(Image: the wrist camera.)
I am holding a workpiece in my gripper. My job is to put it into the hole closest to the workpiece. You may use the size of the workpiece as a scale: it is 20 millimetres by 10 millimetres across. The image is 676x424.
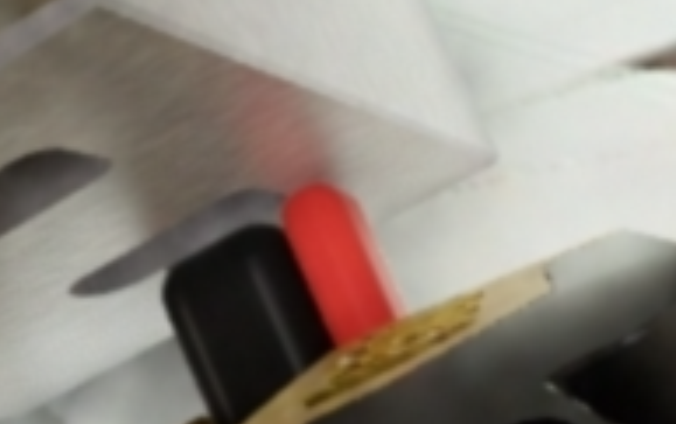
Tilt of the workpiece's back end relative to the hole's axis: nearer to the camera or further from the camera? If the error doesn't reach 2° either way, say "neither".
neither
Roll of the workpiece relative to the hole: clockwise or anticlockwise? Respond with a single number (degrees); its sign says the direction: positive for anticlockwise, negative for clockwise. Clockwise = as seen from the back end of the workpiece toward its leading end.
-4
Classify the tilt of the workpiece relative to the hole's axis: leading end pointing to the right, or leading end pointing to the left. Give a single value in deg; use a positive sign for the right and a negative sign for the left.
0
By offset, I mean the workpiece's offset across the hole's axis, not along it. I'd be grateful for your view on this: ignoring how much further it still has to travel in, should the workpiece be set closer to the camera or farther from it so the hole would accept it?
closer
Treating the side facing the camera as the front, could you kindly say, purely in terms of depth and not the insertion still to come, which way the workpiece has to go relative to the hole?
Toward the front
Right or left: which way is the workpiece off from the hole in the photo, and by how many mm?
Right, 7 mm
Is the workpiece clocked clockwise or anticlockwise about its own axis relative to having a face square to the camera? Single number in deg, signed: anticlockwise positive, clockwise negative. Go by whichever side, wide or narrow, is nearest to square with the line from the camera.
+18
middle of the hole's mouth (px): (173, 245)
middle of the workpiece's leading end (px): (249, 225)
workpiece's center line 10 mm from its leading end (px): (292, 324)
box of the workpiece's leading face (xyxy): [156, 174, 346, 272]
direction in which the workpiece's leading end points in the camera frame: [-0.39, -0.91, 0.16]
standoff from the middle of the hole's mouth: 0 mm
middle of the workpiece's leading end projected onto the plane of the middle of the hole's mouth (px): (248, 224)
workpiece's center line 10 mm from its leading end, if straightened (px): (292, 324)
